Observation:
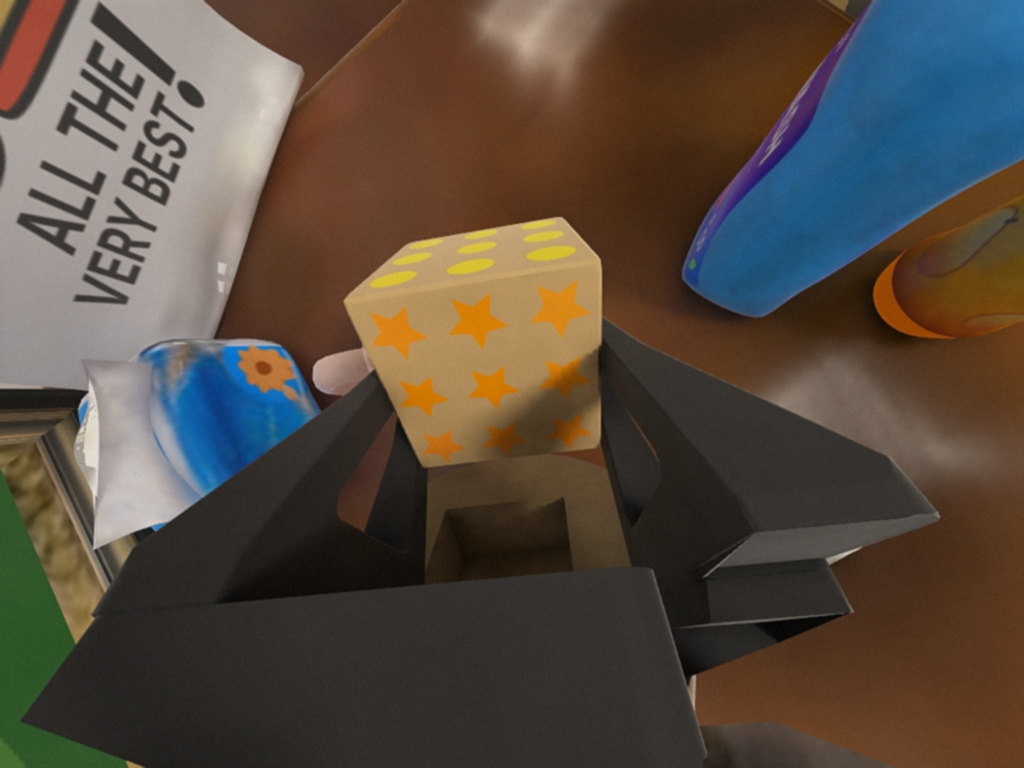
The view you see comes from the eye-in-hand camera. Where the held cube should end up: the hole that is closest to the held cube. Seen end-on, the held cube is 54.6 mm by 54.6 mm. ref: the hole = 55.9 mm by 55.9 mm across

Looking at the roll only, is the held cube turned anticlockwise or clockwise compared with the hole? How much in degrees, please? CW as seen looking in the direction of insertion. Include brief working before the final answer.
Across its leading end, its midline runs from (437, 412) to (583, 393)
Matched to the hole, that would run from (437, 410) to (583, 395)
So it's rolled about 2° anticlockwise
Final answer: 2 deg anticlockwise
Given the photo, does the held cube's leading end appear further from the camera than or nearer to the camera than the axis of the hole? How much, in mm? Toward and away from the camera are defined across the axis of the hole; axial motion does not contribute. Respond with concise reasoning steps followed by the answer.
Leading end at (509, 403), hole at (497, 556)
Gap along the axis ≈ 54.3 mm
Pushed straight in, it lands at (533, 514)
Its miss has a component of 29.3 px further from the camera
Scale that way ≈ 1.96 px/mm
Offset = 29.3 / 1.96 = 14.9 mm
Final answer: 14.9 mm further
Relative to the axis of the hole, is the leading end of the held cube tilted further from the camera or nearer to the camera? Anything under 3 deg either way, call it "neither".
Further
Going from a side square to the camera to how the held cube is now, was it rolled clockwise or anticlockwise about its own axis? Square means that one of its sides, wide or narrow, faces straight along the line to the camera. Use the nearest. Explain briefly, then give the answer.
Across its leading end, its midline runs from (437, 412) to (583, 393)
Square to the camera, that would run from (436, 418) to (581, 388)
So it's rolled about 7° clockwise
Final answer: Clockwise
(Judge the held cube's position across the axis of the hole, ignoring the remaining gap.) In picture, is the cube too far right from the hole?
Yes
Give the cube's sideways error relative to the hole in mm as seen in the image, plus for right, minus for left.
+18.4 mm
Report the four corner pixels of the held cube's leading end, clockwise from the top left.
(448, 372), (571, 355), (601, 449), (421, 470)
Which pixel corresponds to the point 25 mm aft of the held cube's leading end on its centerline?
(496, 343)
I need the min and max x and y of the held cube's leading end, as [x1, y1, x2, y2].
[421, 355, 601, 470]
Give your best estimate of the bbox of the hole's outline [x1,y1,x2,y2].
[401, 496, 580, 643]
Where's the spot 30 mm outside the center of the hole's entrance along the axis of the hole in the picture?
(479, 495)
